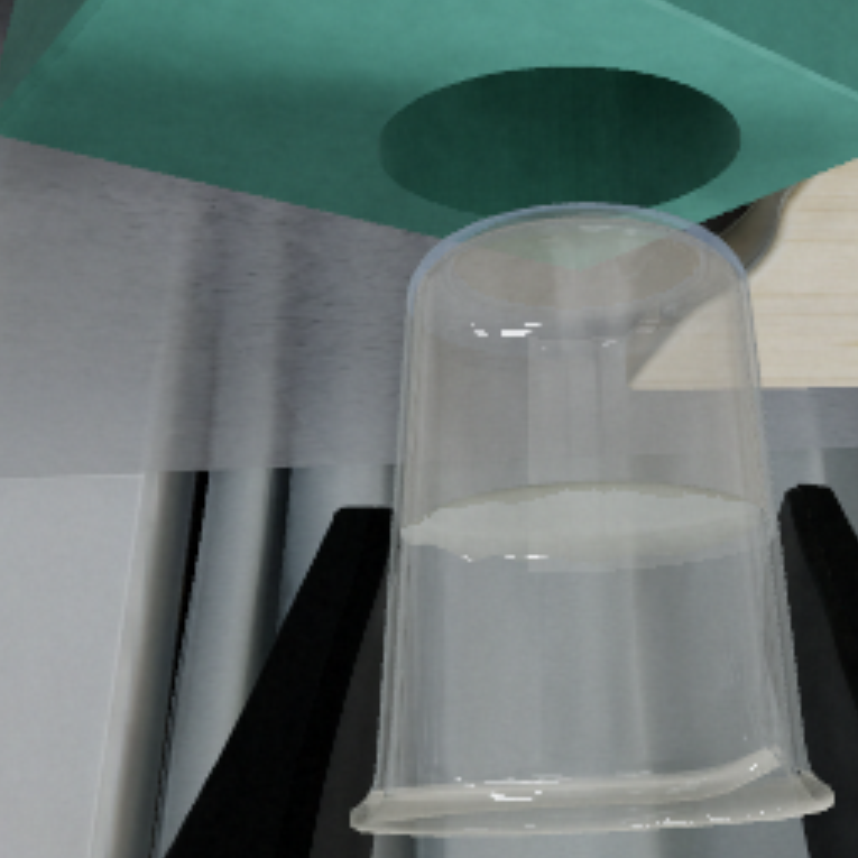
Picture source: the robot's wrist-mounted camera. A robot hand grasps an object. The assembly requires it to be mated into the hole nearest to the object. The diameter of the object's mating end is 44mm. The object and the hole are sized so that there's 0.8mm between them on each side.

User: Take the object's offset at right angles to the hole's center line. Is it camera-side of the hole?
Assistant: No.
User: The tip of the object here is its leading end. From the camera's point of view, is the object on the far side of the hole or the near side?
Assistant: The far side
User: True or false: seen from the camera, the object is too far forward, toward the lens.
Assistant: False
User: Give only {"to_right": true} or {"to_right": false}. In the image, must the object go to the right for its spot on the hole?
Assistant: {"to_right": false}
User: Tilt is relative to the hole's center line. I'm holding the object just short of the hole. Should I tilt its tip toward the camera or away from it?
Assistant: Toward the camera.
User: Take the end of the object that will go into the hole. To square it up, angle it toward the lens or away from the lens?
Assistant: Toward the lens
